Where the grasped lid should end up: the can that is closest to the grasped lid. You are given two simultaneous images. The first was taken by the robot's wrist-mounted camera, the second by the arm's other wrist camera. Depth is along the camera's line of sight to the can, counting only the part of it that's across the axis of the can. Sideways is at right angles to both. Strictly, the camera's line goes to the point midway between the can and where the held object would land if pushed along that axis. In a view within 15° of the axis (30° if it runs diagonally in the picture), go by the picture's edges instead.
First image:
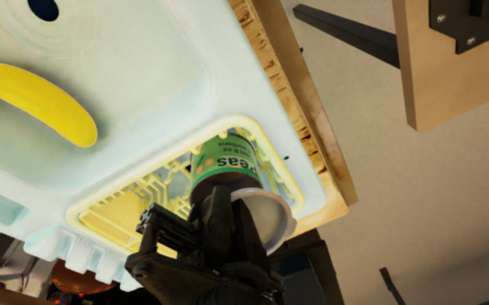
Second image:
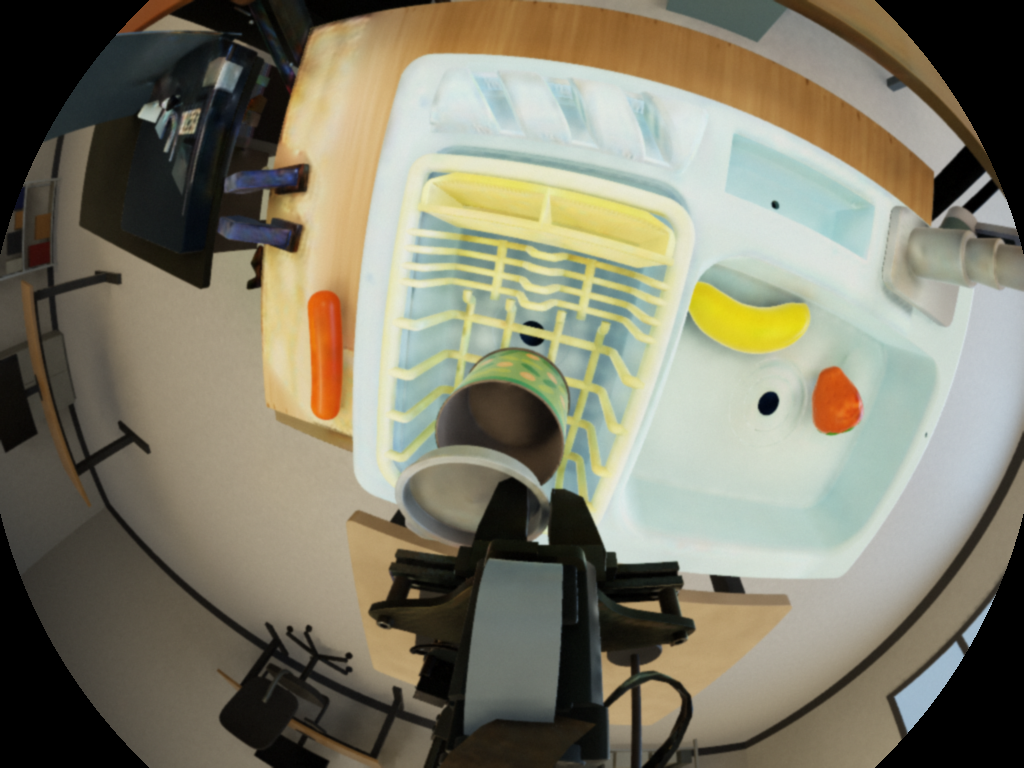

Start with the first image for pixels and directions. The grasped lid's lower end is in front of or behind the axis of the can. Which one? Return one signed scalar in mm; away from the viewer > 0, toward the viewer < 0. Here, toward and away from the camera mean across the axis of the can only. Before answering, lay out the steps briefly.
The first image: leading end at (246, 220), can at (227, 199)
The second image: leading end at (474, 493), can at (497, 442)
Let g be the gap along the axis, d the offset away from the first image's camera, and s the offset to the right in the first image
s ≈ 12.3 mm
In the first image it looks 17.6 mm out along the axis: 0.75 g + 0.66 d - 0.03 s = 17.6
In the second image it looks -0.2 mm across the axis (right is positive): -0.96 d - 0.26 s = -0.2
Solving: g = 26.7 mm, d = -3.1 mm
Answer: -3.1

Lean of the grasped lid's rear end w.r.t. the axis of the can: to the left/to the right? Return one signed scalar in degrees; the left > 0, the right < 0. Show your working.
Leading end at (246, 220)
10 mm back along its center line: (249, 229)
If it were straight, that would be at (248, 232)
The difference has a component of 1.9 px to the right
At about 1.4 px/mm, that's 1.9 / 1.4 = 1.4 mm
Its rear end leans asin(1.4 / 10) = 8° that way, so its leading end points to the left
Answer: -8

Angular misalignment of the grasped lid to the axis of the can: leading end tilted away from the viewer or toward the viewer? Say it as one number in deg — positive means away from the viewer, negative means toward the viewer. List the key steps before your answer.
Leading end at (246, 220)
10 mm back along its center line: (249, 229)
If it were straight, that would be at (248, 232)
The difference has a component of 1.7 px toward the viewer
At about 0.81 px/mm, that's 1.7 / 0.81 = 2.1 mm
Its rear end leans asin(2.1 / 10) = 12° that way, so its leading end points away from the viewer
Answer: 12
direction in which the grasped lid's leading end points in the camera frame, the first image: [-0.25, -0.40, 0.88]
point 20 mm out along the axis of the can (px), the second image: (487, 464)
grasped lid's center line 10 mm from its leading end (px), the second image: (470, 511)
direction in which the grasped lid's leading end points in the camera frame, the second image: [0.08, -0.55, 0.83]
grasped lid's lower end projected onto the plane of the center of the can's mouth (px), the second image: (488, 462)
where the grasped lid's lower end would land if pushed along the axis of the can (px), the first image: (241, 194)

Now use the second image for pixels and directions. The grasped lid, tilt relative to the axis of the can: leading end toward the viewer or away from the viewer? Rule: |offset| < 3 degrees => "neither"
toward

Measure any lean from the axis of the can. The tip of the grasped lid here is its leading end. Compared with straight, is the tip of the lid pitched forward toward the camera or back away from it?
The tip is pitched forward toward the camera.
